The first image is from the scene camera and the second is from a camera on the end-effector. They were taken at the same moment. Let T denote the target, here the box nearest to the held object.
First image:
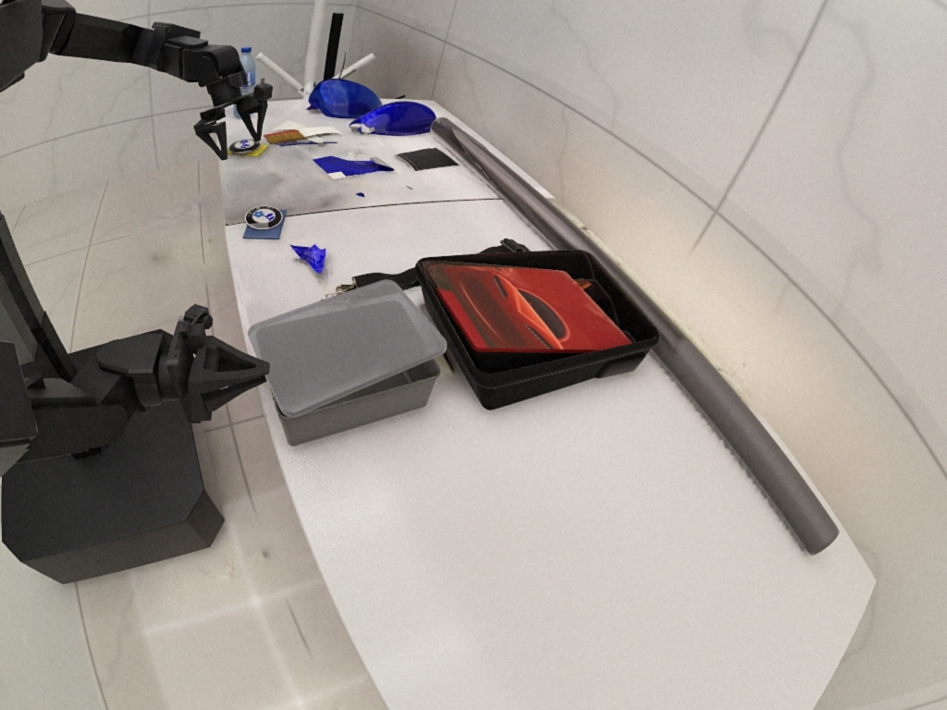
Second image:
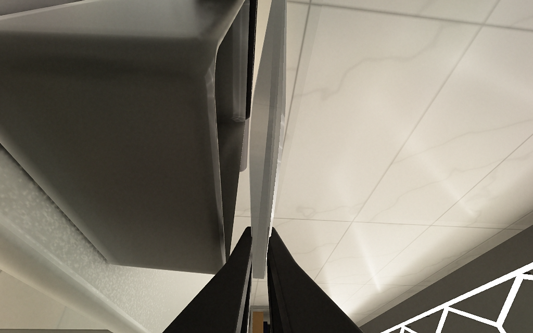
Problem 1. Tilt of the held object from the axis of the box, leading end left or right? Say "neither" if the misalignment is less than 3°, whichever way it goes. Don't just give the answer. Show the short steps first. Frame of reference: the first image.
Leading end at [344, 341]
10 mm back along its center line: [344, 335]
If it were straight, that would be at [345, 335]
The difference has a component of 0.7 px left
At about 0.87 px/mm, that's 0.7 / 0.87 = 0.8 mm
Its tail end leans asin(0.8 / 10) = 5° that way, so its leading end points right
So: Right
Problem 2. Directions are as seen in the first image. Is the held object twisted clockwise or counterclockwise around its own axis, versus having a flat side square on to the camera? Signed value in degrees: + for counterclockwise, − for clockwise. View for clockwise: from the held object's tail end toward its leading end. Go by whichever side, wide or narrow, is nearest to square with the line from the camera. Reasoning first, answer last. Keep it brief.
Across its leading end, its midline runs from [263, 372] to [418, 313]
Square to the camera, that would run from [259, 347] to [430, 335]
So it's rolled about 22° counterclockwise
So: 22
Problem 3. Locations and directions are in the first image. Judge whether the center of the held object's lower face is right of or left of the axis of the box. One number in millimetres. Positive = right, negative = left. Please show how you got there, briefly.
Leading end at [344, 341], box at [345, 351]
Gap along the axis ≈ 20.0 mm
Pushed straight on, it lands at [344, 352]
Its miss has a component of 1.4 px left
Scale that way ≈ 0.83 px/mm
Offset = 1.4 / 0.83 = 1.7 mm
So: -1.7
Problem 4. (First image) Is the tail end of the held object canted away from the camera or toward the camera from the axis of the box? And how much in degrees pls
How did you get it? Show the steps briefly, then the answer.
If it were straight, the held object would be seen about 43° from end-on
It's seen about 44° from end-on
Its tail end leans 44 - 43 = 1° away from the camera, so its leading end points toward the camera
So: Away, 1°
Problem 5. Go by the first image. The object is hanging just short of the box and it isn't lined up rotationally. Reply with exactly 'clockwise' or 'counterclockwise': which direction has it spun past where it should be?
counterclockwise
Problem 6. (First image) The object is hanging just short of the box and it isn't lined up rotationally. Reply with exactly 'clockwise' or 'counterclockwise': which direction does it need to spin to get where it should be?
clockwise
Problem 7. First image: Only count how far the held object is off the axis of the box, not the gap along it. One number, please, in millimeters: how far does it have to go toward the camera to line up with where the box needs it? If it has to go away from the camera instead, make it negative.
-1.4 mm
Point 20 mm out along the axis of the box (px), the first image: [346, 340]
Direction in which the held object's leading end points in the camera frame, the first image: [-0.16, 0.67, 0.72]
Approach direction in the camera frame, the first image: [-0.25, 0.65, 0.72]
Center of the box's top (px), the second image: [240, 112]
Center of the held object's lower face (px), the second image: [265, 116]
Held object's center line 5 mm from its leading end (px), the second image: [272, 116]
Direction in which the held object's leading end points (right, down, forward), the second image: [-1.00, -0.07, 0.01]
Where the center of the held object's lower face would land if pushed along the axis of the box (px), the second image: [240, 114]
